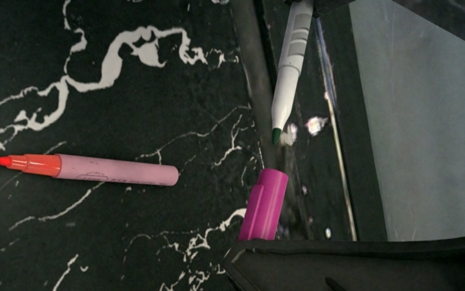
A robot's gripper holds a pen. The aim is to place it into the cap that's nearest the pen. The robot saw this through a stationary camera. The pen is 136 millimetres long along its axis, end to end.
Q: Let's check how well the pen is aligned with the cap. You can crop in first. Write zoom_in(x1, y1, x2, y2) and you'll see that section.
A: zoom_in(190, 50, 340, 200)
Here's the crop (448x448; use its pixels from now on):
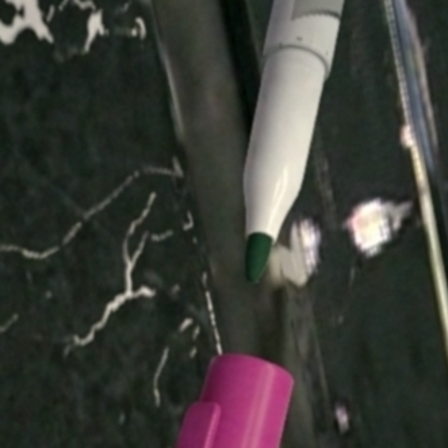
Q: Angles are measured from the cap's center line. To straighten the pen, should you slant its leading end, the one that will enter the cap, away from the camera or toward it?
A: away
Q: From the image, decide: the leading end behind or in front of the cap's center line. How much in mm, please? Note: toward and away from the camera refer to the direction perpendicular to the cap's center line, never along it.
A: behind, 3.3 mm
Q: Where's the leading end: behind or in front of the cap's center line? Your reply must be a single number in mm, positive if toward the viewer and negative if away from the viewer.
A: -3.3
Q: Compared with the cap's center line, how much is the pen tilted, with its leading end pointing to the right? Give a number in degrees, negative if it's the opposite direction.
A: 3
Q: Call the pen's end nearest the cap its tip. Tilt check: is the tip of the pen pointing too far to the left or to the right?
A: right
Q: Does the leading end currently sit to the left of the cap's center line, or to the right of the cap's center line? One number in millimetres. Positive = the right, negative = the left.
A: -2.9
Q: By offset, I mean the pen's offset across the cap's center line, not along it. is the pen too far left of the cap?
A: yes
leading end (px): (251, 282)
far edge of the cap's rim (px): (249, 381)
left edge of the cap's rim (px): (216, 361)
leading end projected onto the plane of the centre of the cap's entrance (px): (227, 373)
